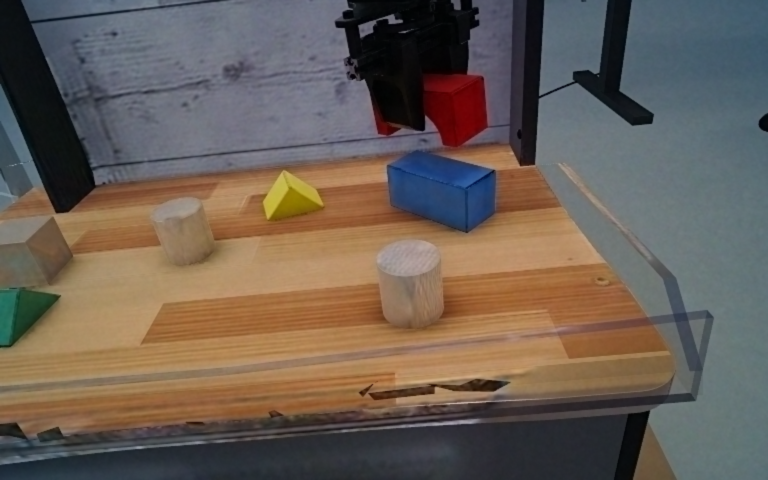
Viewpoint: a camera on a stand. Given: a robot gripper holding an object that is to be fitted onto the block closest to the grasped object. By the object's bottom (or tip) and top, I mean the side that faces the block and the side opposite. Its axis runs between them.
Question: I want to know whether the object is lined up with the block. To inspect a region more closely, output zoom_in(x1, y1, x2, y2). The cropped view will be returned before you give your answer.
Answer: zoom_in(310, 0, 540, 230)
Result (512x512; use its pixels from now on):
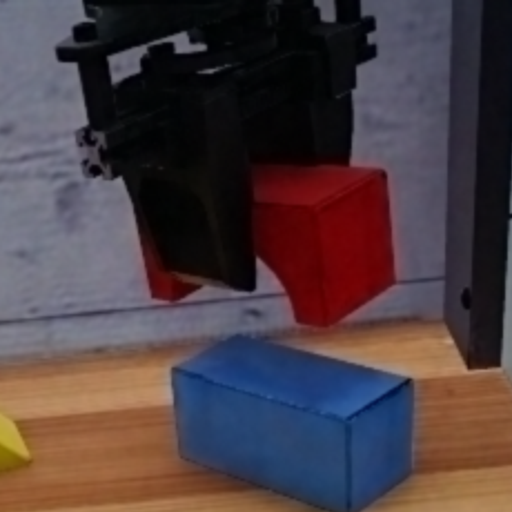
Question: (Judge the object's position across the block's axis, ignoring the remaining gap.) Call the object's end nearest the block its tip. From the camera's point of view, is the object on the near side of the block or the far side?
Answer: The far side.
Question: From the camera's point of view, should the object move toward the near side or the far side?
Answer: Toward the near side.
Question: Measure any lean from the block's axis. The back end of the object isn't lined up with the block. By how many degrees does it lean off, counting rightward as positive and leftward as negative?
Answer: -5°
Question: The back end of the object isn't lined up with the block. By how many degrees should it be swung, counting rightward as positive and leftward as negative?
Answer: +5°
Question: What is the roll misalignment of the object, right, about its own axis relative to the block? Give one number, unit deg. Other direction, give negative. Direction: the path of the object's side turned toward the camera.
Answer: 0
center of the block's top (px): (287, 372)
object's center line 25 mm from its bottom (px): (255, 197)
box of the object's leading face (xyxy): [149, 259, 398, 329]
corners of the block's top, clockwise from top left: (166, 367), (237, 331), (417, 377), (348, 420)
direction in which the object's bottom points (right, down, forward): [0.19, 0.83, 0.53]
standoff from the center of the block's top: 19 mm
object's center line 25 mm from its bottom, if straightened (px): (263, 195)
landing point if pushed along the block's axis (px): (272, 360)
